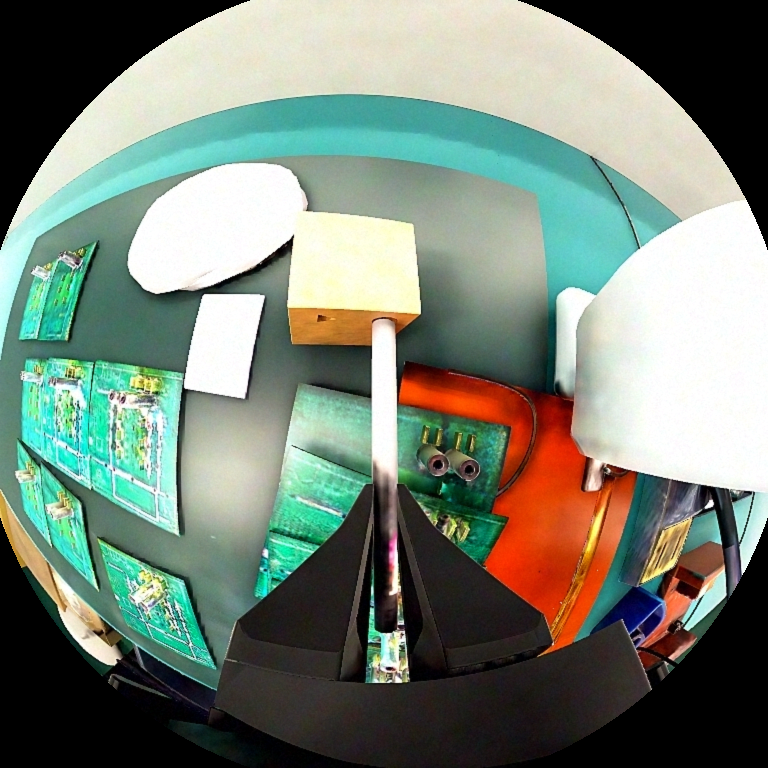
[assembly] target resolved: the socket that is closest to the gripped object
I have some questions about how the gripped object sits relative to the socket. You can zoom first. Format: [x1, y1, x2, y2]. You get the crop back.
[320, 300, 440, 420]
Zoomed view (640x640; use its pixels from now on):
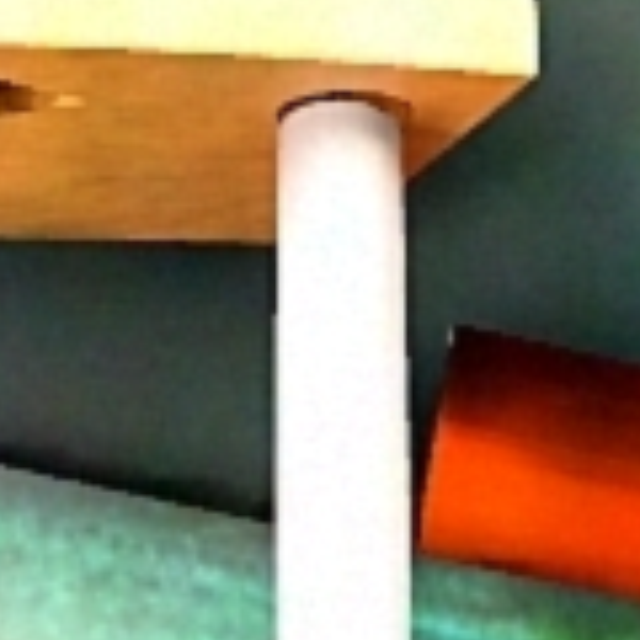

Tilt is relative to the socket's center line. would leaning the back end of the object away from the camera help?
yes

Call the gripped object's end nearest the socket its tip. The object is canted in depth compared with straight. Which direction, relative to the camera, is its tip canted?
Away from the camera

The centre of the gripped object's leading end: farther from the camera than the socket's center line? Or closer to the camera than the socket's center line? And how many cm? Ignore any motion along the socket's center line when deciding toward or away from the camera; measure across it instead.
0.0 cm
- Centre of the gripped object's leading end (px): (339,123)
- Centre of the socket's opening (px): (344,113)
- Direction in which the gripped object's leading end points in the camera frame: [-0.01, -0.97, 0.25]
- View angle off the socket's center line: 72 degrees

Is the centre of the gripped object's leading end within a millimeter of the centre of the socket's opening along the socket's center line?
Yes
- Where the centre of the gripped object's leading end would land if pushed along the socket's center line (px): (339,112)
